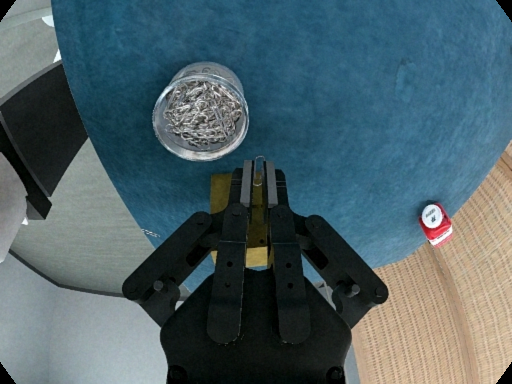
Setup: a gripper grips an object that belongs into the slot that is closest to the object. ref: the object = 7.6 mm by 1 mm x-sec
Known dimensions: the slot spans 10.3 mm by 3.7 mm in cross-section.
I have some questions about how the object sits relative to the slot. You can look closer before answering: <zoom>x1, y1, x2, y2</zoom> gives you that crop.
<zoom>200, 130, 300, 230</zoom>
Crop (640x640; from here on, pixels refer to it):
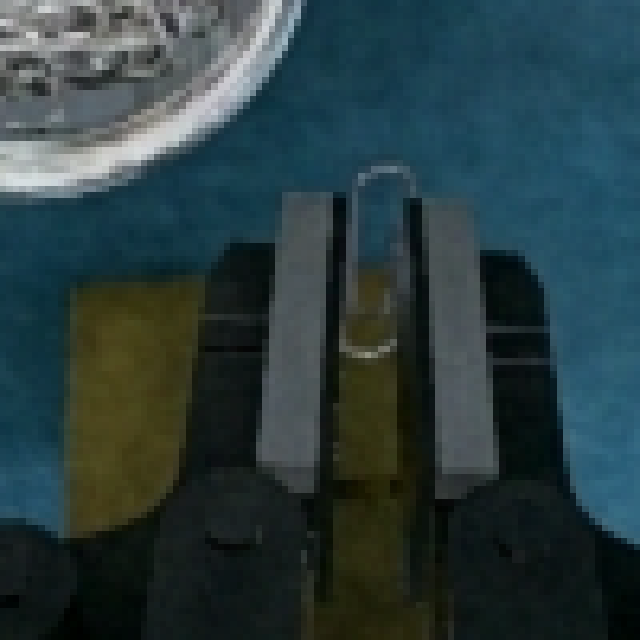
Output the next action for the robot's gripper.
It's lined up and straight, so guide it straight in.
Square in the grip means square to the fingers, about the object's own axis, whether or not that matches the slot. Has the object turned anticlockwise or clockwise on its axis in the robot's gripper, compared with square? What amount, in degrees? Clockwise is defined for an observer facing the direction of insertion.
Can't tell exactly from this view: probably between 14° clockwise and 18° anticlockwise. I'd look again from closer, or from another side.
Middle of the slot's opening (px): [359, 488]
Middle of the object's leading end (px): [367, 355]
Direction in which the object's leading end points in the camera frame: [-0.04, 0.65, 0.76]
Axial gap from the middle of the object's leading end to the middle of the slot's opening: 24.7 mm
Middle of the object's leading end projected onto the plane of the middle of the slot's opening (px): [358, 487]
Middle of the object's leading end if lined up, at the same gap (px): [368, 357]
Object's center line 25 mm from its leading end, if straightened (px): [379, 189]
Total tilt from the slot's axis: 2°
